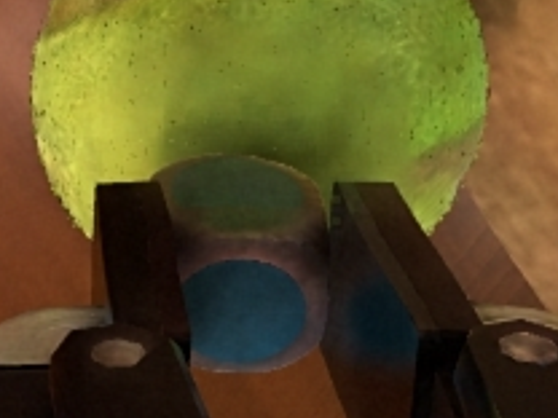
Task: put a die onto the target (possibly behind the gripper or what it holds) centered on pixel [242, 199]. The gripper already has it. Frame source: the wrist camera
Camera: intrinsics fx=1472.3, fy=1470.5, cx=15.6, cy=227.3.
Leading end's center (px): [223, 216]
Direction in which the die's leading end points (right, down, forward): [0.00, -0.50, 0.87]
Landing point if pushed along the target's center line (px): [227, 190]
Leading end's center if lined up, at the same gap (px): [239, 226]

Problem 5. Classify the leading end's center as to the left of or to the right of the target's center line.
Left

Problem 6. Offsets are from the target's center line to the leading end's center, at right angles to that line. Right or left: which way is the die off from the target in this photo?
It's off to the left.

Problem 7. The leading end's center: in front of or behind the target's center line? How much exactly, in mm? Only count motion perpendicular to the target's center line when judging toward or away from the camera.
In front, 1 mm

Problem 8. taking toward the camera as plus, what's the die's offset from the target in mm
+1 mm

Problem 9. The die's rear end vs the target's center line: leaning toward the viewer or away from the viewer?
Toward

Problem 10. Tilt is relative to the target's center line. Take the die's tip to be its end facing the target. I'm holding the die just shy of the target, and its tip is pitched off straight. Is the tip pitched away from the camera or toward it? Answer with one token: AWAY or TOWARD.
AWAY
